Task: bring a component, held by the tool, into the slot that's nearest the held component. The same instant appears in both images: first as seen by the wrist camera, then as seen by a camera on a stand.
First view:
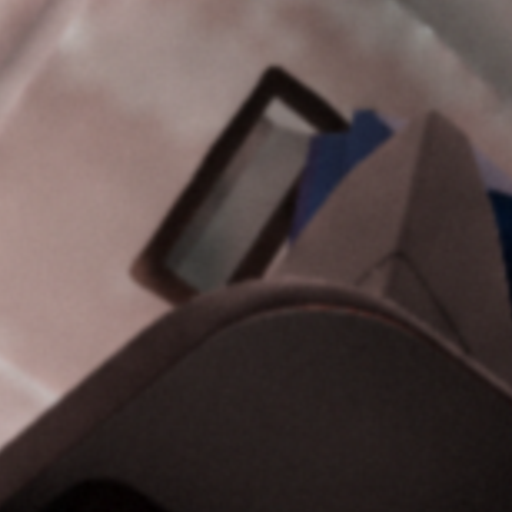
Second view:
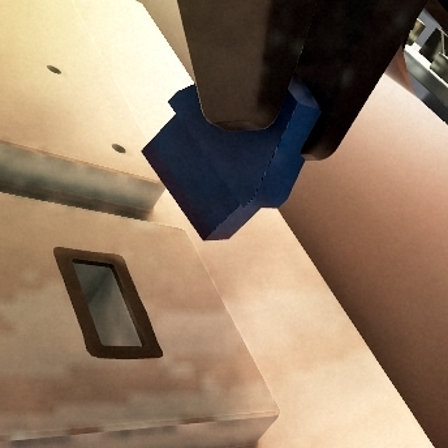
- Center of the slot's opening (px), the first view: (246, 199)
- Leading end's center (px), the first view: (323, 245)
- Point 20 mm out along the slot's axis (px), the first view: (352, 235)
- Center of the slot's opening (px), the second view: (108, 301)
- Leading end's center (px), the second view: (185, 195)
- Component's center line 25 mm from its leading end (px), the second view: (291, 87)
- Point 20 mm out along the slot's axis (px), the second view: (169, 210)
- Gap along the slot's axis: 2.17 cm
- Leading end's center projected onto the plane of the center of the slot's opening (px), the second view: (120, 291)
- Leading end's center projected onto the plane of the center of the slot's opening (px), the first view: (209, 205)

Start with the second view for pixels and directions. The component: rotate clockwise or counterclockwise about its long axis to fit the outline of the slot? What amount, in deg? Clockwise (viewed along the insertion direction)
Clockwise, 20°

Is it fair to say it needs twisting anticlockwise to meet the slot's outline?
No

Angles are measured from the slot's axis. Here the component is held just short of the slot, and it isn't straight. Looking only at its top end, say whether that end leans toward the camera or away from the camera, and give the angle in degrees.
Toward the camera, 2°

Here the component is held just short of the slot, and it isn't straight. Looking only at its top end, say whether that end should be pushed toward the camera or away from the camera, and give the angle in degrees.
Away from the camera, 2°

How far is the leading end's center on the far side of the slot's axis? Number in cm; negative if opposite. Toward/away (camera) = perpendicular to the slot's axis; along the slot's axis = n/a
0.38

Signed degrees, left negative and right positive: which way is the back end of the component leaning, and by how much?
+9°
